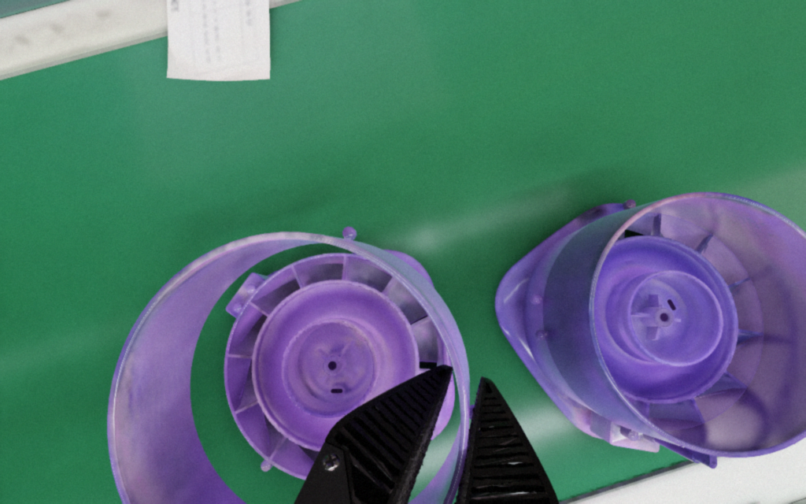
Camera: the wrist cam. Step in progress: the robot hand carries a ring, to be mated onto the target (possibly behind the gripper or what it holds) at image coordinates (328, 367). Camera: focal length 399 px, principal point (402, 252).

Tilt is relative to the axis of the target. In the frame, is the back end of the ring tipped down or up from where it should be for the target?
down

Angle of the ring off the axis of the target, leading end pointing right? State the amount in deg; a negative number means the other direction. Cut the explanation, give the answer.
4

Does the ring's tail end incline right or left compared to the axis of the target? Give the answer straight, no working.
Left

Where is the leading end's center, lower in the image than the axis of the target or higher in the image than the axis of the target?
Lower

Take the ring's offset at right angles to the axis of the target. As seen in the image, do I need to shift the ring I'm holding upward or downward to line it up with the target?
upward
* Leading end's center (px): (323, 381)
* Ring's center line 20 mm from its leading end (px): (309, 392)
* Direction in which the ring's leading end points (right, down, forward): [0.07, 0.10, 0.99]

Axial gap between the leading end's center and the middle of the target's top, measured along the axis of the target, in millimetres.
Unclear when looking along the axis: about 28 to 51 mm. A look from the side would help.
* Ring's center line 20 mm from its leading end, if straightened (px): (313, 390)
